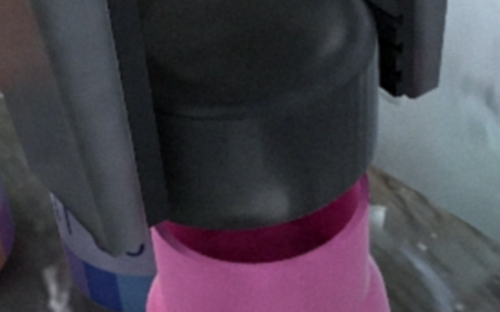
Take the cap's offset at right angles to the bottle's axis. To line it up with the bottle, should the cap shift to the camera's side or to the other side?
the camera's side
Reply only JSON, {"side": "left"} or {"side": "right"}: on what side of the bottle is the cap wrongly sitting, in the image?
{"side": "left"}
